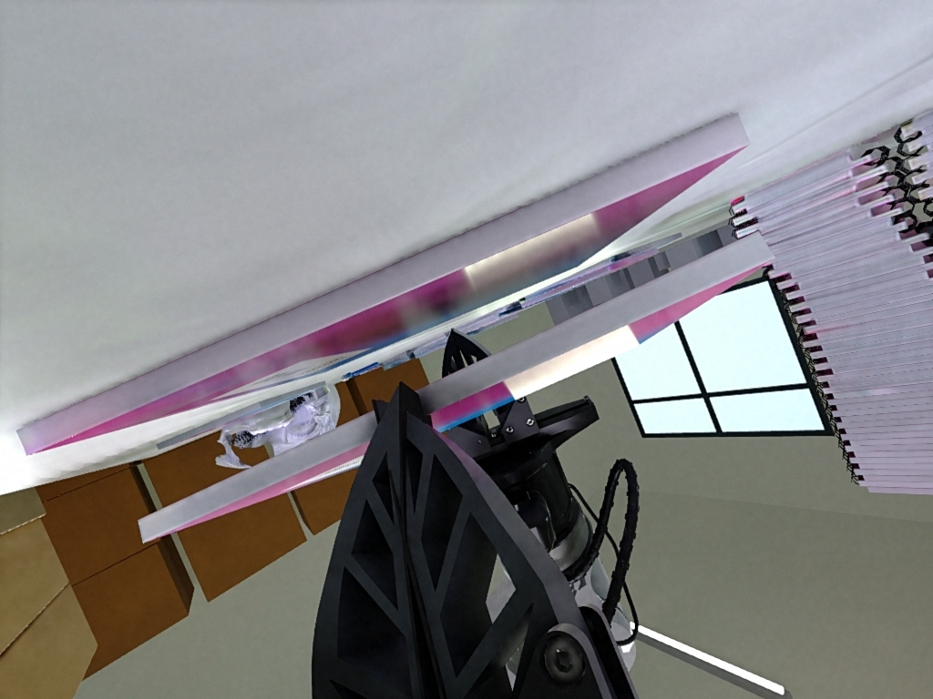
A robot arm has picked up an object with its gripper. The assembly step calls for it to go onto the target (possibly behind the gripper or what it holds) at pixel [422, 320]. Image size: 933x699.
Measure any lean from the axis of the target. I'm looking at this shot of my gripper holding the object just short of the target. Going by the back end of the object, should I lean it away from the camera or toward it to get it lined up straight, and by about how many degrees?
Away from the camera, 14°
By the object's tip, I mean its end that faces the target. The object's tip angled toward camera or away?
away
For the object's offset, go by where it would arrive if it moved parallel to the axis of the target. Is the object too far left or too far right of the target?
right
